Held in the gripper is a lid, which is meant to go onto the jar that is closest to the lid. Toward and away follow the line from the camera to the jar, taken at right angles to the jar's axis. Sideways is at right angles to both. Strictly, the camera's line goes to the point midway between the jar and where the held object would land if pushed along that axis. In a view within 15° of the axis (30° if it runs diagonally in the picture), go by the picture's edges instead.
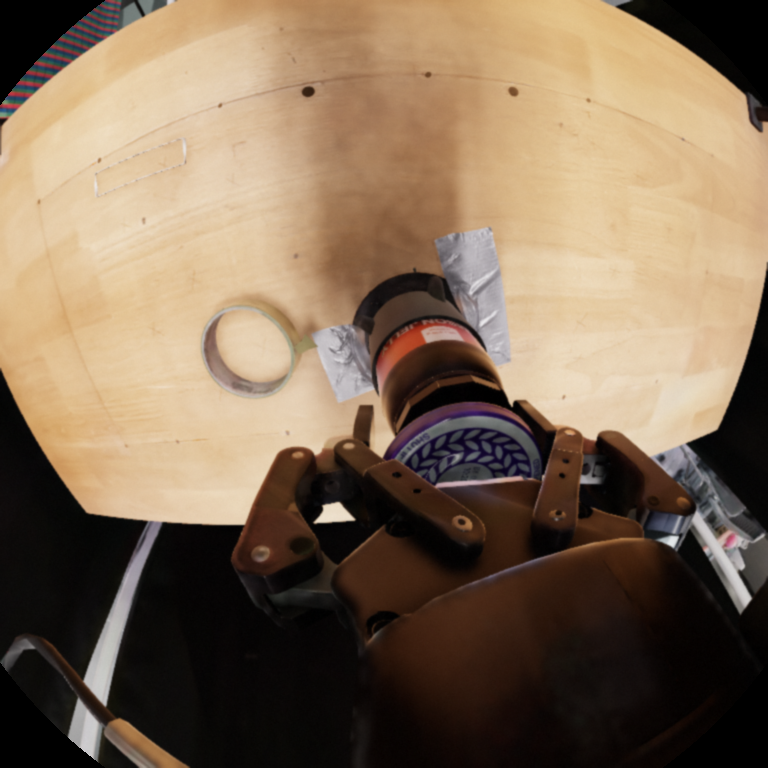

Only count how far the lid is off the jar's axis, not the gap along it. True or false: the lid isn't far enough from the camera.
True
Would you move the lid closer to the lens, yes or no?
No
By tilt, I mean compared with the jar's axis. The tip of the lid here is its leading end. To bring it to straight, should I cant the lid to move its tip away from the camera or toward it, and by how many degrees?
Tip toward the camera, 11°
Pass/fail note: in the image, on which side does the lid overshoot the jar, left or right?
Left
